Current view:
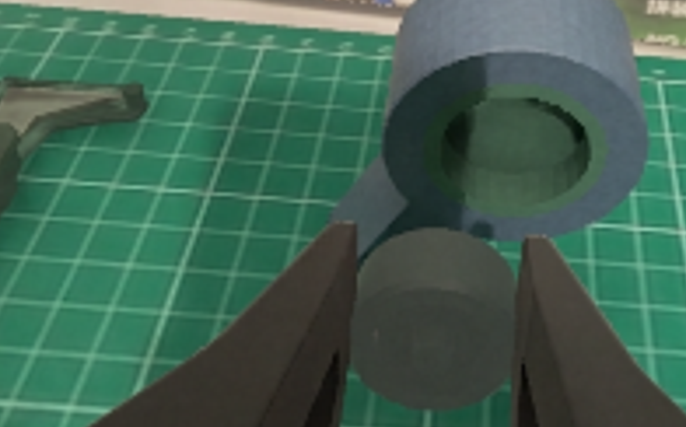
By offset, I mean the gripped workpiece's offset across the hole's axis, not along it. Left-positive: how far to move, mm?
-10.5 mm

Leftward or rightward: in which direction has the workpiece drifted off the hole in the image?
Leftward

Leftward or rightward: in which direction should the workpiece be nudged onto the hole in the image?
Rightward

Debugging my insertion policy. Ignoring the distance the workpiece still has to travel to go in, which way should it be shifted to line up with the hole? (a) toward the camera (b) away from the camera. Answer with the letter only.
b

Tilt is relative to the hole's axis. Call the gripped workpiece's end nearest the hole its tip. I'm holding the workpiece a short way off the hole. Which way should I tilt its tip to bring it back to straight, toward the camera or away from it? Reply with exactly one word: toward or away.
toward
